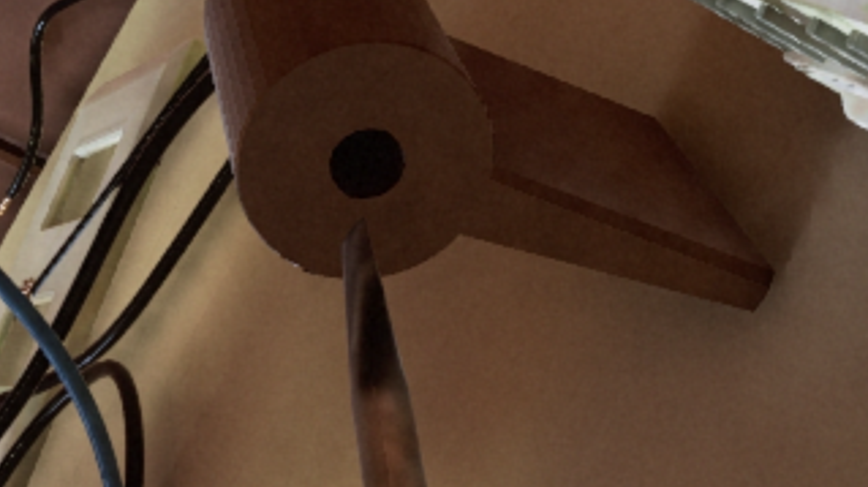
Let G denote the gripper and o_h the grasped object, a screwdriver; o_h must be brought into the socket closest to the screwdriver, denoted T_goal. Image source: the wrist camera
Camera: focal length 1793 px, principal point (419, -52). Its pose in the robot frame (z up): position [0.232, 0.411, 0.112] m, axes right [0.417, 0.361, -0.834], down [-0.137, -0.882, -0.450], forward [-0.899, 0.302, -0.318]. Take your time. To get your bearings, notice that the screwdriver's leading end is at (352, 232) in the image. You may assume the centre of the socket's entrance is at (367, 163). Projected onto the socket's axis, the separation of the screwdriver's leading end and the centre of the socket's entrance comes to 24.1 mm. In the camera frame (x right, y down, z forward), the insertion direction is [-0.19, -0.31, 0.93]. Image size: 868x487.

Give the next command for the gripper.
Swing the screwdriver's tail end 7° right and 15° towards the camera, pivoting on its leading end. Move the screwdriver 3 mm right and 6 mm away from the camera. Then slide it straight in.

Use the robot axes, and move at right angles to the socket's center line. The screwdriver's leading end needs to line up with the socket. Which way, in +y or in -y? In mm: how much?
-y, 1 mm

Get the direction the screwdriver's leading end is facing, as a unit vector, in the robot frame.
[-0.71, 0.70, 0.12]

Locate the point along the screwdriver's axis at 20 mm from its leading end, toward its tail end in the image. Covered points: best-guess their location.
(382, 408)

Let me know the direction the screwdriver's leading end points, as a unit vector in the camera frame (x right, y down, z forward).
[-0.15, -0.57, 0.81]

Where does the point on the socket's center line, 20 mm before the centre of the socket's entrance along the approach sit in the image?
(402, 256)

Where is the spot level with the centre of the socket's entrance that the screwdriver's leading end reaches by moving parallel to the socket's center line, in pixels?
(316, 122)

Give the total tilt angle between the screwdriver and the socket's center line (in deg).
17°
